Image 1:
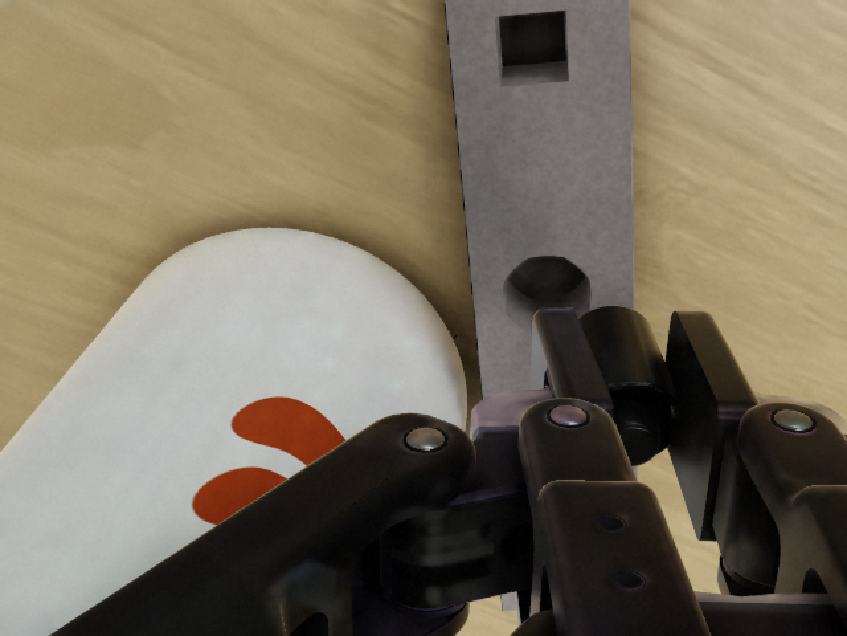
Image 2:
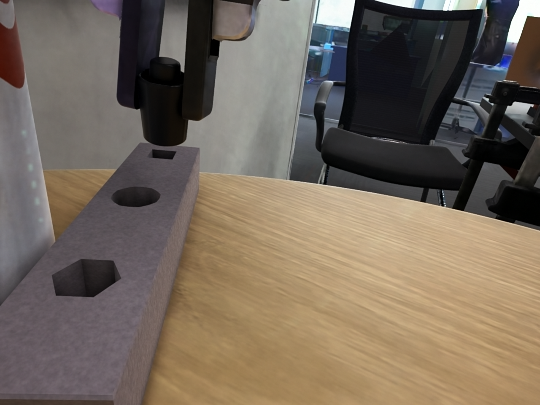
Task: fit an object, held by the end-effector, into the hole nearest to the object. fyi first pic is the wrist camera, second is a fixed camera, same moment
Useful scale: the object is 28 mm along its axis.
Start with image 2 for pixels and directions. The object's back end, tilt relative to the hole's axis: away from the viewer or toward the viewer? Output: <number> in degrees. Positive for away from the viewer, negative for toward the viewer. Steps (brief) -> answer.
If it were straight, the object would be seen about 73° from end-on
It's seen about 62° from end-on
Its back end leans 73 - 62 = 11° toward the viewer, so its leading end points away from the viewer
So: -11
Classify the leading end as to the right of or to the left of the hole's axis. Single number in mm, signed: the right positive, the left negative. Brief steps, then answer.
Leading end at [165, 136], hole at [136, 196]
Gap along the axis ≈ 24.7 mm
Pushed straight in, it lands at [166, 195]
Its miss has a component of 30.0 px to the right
Scale that way ≈ 2.62 px/mm
Offset = 30.0 / 2.62 = 11.5 mm
So: 11.5
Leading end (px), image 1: [609, 339]
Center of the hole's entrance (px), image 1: [546, 296]
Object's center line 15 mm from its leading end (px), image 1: [619, 394]
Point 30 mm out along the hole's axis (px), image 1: [548, 368]
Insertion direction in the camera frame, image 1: [0.10, -0.45, 0.89]
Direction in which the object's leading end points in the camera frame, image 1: [0.03, -0.60, 0.80]
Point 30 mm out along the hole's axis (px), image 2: [132, 121]
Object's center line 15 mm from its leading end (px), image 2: [165, 98]
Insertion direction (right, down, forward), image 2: [-0.11, 0.89, 0.44]
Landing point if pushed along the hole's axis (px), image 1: [601, 282]
